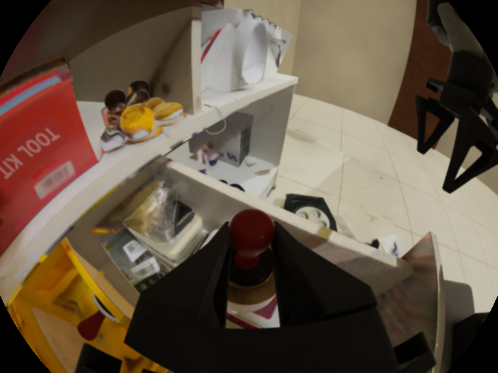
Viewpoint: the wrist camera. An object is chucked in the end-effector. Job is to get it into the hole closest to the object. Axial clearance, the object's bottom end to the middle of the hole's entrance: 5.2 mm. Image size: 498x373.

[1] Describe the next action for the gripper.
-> Swing the object's rear end 3.8 degrees away from the camera, pivoting on its lower end. Shift the object 2.6 mm away from the camera. Then push it straight in.
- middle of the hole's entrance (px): (246, 265)
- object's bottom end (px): (246, 265)
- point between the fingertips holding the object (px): (251, 228)
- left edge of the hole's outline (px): (220, 261)
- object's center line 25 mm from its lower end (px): (247, 254)
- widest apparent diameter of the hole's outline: 53 px
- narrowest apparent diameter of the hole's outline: 47 px
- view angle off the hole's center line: 24.0 degrees
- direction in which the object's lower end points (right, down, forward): [-0.06, 0.70, 0.72]
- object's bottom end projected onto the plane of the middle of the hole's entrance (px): (245, 268)
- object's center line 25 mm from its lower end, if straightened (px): (248, 252)
